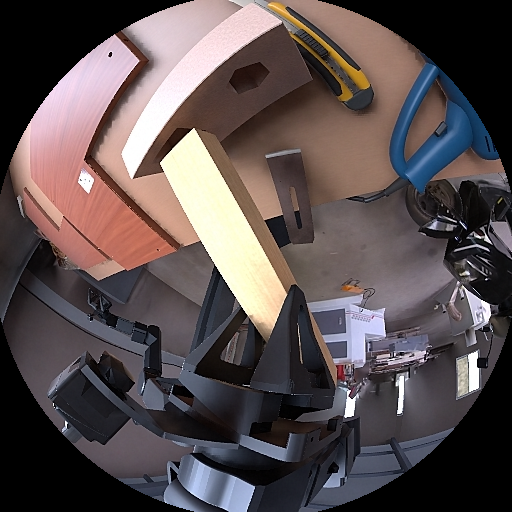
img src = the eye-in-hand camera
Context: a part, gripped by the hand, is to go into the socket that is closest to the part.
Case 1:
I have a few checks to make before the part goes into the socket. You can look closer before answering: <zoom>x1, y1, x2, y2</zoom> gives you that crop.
<zoom>110, 20, 400, 310</zoom>
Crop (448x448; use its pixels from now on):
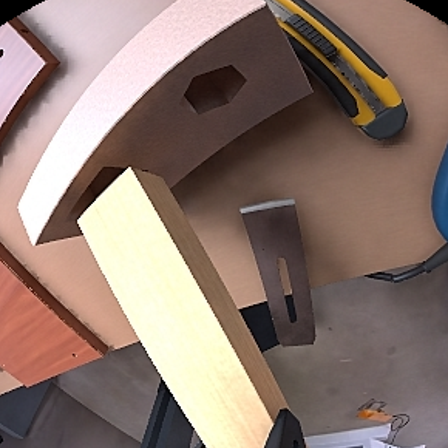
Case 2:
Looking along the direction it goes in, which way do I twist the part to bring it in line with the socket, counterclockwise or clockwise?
Twist it 8.8° counterclockwise.
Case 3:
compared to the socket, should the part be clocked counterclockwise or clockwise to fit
counterclockwise
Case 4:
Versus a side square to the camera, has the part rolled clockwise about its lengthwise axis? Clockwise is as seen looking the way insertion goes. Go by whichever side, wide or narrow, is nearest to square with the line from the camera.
no
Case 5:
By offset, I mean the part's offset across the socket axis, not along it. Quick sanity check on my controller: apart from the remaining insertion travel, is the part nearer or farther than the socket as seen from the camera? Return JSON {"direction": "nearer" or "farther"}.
{"direction": "nearer"}
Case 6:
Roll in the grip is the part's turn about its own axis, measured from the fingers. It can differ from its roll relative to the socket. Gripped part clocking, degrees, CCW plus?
-8.7°
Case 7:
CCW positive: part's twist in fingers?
-8.7°
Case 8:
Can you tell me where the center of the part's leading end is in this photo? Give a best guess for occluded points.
(119, 196)
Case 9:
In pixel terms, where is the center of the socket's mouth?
(104, 195)
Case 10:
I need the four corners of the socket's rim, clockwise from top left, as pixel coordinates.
(103, 166), (148, 170), (104, 217), (62, 222)
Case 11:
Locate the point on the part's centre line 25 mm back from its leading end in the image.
(140, 236)
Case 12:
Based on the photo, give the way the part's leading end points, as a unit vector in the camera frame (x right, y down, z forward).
[-0.48, -0.85, -0.20]
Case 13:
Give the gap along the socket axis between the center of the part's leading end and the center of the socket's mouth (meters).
0.0119
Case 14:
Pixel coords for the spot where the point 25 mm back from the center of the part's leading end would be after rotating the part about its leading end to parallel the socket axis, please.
(140, 236)
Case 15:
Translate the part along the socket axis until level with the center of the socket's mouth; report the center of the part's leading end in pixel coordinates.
(109, 179)
